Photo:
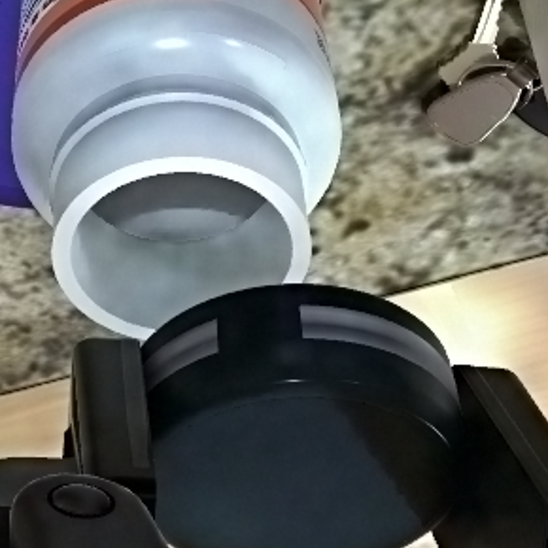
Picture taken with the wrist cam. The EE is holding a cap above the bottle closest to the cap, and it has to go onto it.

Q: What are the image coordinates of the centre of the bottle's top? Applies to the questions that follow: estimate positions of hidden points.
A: (181, 255)
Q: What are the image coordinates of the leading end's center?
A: (286, 389)
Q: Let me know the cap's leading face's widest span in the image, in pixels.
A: 328 px
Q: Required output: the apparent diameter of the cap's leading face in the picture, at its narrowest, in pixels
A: 199 px
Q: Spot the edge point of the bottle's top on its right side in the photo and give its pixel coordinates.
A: (312, 246)
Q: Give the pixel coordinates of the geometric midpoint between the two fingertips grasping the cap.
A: (283, 421)
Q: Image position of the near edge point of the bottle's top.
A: (170, 156)
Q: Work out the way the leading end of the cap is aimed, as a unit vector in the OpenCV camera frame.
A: [0.02, -0.69, 0.72]
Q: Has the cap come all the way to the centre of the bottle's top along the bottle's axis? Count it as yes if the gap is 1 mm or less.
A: no
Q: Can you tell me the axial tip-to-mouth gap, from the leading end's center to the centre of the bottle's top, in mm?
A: 31.2 mm
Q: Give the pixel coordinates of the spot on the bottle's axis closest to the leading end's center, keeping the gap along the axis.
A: (189, 433)
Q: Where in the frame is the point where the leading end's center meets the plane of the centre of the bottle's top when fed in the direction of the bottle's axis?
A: (266, 212)
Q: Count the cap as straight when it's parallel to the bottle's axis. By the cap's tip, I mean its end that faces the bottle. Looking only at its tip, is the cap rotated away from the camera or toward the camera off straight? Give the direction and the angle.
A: Toward the camera, 3°
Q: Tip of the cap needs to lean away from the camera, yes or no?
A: Yes
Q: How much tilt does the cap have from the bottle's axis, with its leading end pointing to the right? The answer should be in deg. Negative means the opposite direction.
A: 0
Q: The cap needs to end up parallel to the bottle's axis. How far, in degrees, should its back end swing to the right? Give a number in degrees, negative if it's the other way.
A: 0
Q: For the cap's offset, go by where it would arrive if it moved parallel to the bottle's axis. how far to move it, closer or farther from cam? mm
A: farther, 7.0 mm
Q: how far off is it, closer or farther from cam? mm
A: closer, 7.0 mm
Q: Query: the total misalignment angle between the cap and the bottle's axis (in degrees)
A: 3°
